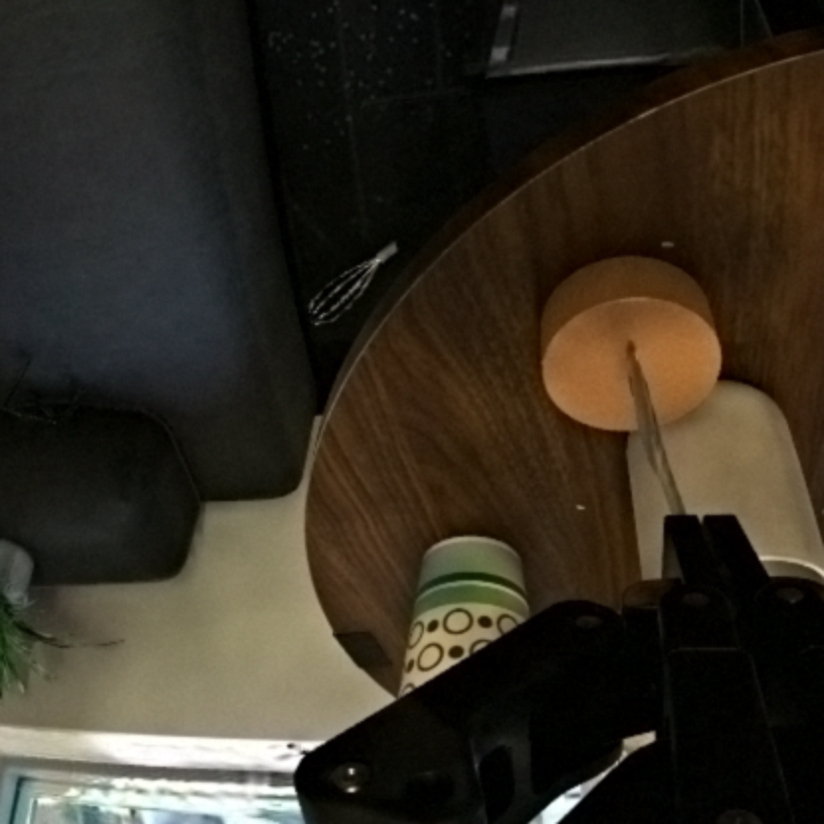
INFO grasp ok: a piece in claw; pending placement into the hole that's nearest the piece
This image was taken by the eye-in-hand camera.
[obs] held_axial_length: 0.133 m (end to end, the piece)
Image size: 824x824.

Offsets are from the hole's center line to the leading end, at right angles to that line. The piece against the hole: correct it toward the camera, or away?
away
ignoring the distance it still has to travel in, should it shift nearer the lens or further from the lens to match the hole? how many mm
further from the lens, 23 mm
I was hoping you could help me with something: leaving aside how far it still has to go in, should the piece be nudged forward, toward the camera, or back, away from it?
back
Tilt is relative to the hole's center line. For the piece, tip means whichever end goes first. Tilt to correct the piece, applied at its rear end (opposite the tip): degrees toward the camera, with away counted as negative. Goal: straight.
-24°
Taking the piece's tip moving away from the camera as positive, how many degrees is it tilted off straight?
24°
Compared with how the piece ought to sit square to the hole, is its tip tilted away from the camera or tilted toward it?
Away from the camera
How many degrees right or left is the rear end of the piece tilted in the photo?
4° right.
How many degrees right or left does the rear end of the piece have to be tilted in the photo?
4° left.
